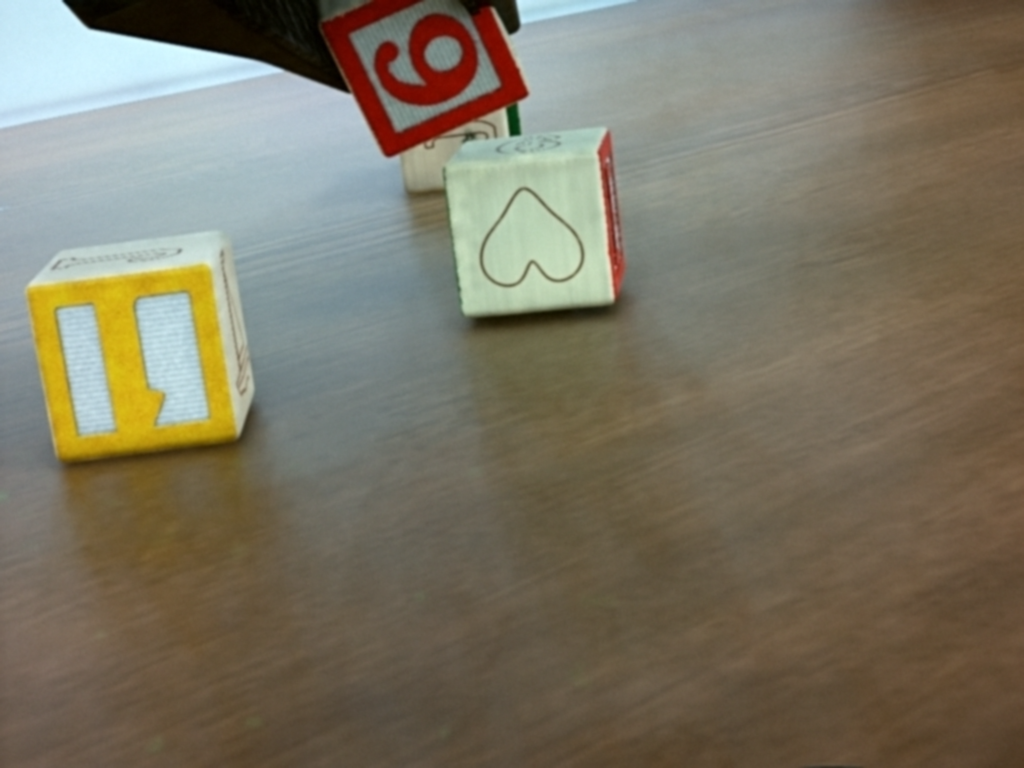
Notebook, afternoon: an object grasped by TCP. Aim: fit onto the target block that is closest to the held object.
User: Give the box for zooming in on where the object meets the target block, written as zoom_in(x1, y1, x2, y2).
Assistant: zoom_in(190, 0, 710, 520)
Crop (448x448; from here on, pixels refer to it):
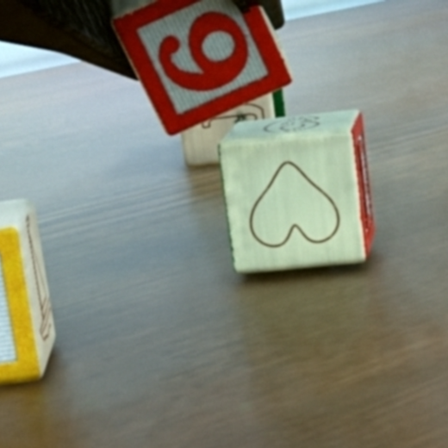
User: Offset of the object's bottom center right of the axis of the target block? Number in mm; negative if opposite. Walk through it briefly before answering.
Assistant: Bottom at (225, 85), target block at (291, 124)
Gap along the axis ≈ 10.7 mm
Pushed straight on, it lands at (231, 133)
Its miss has a component of 60.5 px left
Scale that way ≈ 4.45 px/mm
Offset = 60.5 / 4.45 = 13.6 mm
Final answer: -13.6
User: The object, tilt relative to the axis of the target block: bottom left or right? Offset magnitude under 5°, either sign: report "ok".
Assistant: right
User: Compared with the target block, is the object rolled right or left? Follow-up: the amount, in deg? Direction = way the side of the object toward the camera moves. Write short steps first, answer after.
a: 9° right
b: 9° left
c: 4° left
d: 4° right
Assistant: Across its bottom, its midline runs from (163, 112) to (287, 58)
Matched to the target block, that would run from (163, 108) to (287, 62)
So it's rolled about 9° right
Final answer: a
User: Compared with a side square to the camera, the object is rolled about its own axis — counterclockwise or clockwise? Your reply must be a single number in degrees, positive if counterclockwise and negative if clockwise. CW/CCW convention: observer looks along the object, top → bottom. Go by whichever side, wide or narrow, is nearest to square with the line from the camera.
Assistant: -4
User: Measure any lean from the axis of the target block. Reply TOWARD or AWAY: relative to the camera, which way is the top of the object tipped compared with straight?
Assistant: TOWARD
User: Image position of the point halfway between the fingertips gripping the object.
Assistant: (206, 33)
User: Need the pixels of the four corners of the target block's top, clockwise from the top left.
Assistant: (234, 121), (361, 107), (352, 127), (215, 142)
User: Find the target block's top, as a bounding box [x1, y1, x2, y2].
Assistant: [215, 107, 361, 142]
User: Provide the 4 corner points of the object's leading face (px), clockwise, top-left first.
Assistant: (158, 86), (278, 33), (296, 84), (168, 140)
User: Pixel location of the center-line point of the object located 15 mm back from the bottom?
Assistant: (197, 27)
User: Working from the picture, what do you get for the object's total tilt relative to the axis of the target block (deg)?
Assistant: 24
